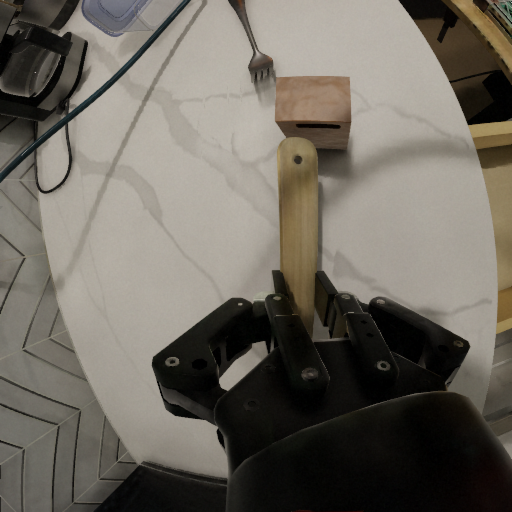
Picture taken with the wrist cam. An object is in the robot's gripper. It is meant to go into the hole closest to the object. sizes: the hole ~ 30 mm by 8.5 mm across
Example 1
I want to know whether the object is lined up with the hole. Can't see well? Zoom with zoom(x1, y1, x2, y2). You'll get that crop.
zoom(210, 90, 390, 270)
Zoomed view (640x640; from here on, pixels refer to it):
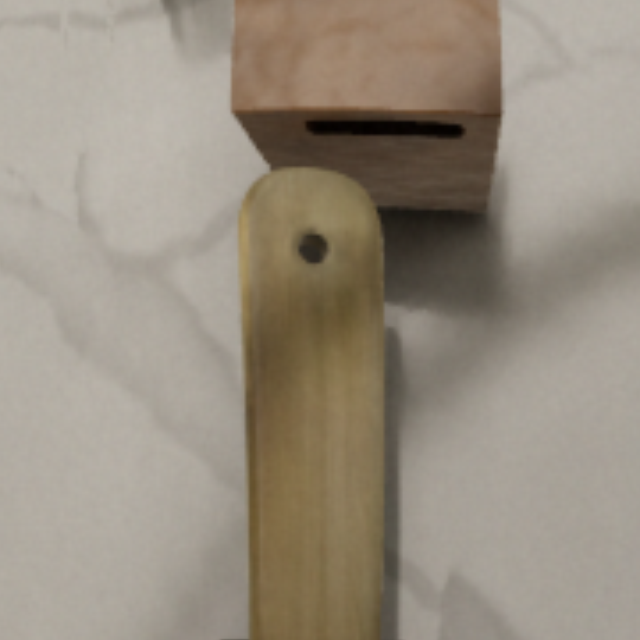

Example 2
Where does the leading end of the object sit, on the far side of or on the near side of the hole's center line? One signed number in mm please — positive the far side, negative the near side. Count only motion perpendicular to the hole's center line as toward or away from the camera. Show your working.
Leading end at (307, 170), hole at (384, 127)
Gap along the axis ≈ 6.4 mm
Pushed straight in, it lands at (308, 141)
Its miss has a component of 17.2 px to the far side
Scale that way ≈ 1.69 px/mm
Offset = 17.2 / 1.69 = 10.2 mm
Final answer: 10.2

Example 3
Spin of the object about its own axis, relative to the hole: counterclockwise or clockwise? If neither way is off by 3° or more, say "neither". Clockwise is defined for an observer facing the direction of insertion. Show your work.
Across its leading end, its midline runs from (267, 168) to (348, 173)
Matched to the hole, that would run from (267, 173) to (348, 168)
So it's rolled about 19° clockwise
Final answer: clockwise

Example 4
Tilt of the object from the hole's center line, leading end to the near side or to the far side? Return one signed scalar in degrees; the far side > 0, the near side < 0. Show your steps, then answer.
If it were straight, the object would be seen about 73° from end-on
It's seen about 66° from end-on
Its tail end leans 73 - 66 = 7° to the near side, so its leading end points to the far side
Final answer: 7

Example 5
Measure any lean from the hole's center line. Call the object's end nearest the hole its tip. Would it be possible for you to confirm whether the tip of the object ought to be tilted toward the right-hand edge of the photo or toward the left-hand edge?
It ought to be tilted toward the right-hand edge.

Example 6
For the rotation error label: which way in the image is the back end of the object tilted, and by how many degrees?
Right, 4°

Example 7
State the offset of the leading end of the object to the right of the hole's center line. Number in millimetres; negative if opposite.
-14.5
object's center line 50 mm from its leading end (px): (312, 415)
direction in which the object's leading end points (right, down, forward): [0.01, -1.00, -0.05]
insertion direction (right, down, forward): [0.05, -0.98, -0.17]
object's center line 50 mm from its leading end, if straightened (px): (296, 417)
